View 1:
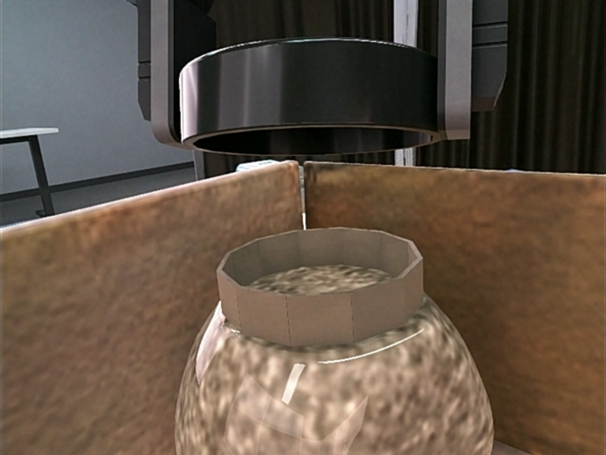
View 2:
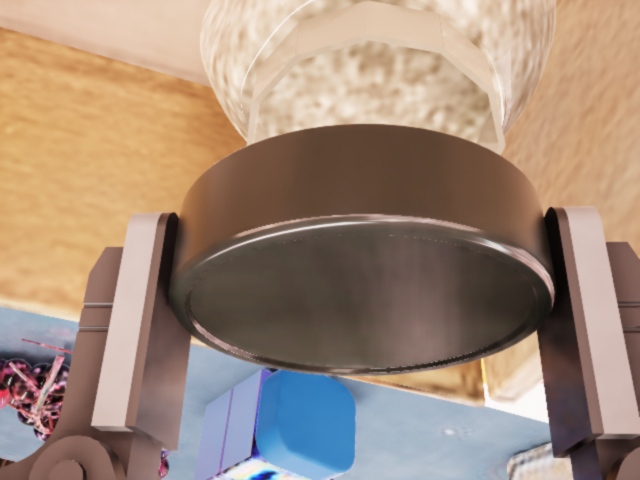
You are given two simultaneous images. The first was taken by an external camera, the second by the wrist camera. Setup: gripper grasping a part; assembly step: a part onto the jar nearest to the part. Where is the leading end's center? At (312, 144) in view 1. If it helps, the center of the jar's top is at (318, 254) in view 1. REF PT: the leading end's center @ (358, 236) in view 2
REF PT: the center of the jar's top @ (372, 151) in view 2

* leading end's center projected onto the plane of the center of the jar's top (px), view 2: (359, 126)
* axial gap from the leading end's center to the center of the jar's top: 32.7 mm
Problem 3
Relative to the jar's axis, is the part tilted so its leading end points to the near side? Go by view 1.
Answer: yes
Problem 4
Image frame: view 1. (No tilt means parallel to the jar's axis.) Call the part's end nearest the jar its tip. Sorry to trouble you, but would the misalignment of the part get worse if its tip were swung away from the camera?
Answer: No
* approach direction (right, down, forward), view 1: [0.08, 0.96, 0.27]
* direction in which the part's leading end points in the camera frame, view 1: [0.02, 1.00, 0.06]
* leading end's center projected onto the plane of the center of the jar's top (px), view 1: (321, 263)
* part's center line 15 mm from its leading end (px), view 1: (311, 85)
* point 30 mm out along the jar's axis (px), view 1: (311, 151)
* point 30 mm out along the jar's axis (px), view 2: (373, 250)
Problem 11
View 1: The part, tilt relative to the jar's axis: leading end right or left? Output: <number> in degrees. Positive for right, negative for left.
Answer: -3
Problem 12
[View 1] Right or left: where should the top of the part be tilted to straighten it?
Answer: left
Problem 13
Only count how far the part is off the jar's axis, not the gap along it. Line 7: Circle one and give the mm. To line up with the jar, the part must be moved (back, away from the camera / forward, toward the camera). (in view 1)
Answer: Back, away from the camera, 7.6 mm
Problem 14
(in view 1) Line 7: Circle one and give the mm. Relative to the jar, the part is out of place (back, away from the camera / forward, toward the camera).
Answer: Forward, toward the camera, 7.6 mm
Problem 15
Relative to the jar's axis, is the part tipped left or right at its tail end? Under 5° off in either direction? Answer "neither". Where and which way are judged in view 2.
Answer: neither
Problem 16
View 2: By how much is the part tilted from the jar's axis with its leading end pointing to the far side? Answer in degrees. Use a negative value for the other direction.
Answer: -13
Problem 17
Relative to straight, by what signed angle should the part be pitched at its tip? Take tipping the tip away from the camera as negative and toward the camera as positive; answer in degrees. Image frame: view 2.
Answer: -13°
